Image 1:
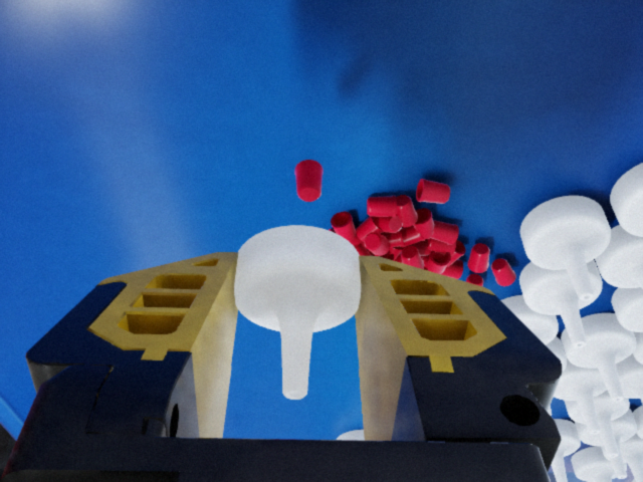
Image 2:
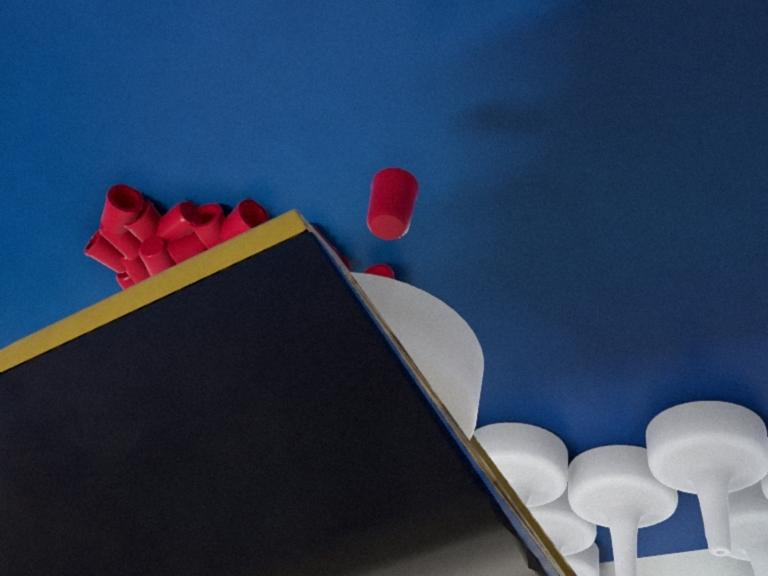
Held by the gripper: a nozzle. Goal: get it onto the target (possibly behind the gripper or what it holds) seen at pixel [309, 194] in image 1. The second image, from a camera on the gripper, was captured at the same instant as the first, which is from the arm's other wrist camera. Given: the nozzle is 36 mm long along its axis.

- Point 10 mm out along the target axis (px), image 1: (309, 220)
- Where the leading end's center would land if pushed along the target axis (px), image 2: (396, 209)
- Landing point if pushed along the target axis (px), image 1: (299, 186)
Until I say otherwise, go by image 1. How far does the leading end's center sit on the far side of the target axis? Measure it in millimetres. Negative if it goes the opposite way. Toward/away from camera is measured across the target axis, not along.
-3
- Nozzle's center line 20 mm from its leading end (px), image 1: (296, 332)
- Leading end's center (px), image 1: (298, 265)
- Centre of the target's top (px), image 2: (387, 227)
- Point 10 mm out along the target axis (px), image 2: (378, 270)
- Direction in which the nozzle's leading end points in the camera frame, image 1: [0.00, -0.78, 0.63]
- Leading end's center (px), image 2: (369, 350)
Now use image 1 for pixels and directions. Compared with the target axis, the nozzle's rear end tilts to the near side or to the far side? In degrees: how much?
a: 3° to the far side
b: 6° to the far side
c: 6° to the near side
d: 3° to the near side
a
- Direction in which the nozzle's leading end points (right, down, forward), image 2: [0.19, -0.74, 0.65]
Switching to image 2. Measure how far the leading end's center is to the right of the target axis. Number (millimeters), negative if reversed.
1
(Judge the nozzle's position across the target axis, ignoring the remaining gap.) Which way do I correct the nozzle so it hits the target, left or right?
left
